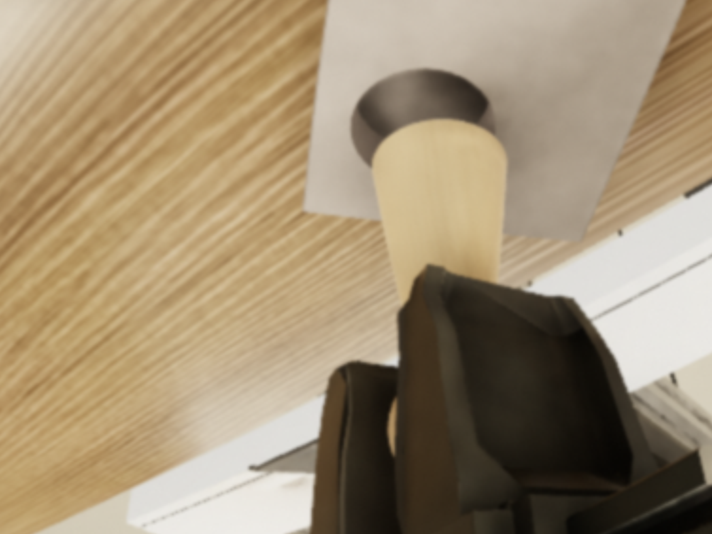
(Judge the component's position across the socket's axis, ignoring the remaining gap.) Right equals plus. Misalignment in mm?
3 mm

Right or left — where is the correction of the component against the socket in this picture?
Left

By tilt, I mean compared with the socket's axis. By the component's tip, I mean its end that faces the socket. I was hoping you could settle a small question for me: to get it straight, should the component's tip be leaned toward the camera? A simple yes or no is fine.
No

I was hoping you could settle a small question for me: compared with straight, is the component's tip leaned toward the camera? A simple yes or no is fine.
Yes

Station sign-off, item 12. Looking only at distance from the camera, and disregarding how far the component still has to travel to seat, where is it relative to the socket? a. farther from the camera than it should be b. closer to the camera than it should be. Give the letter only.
a

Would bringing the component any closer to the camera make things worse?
No

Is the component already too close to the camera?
No
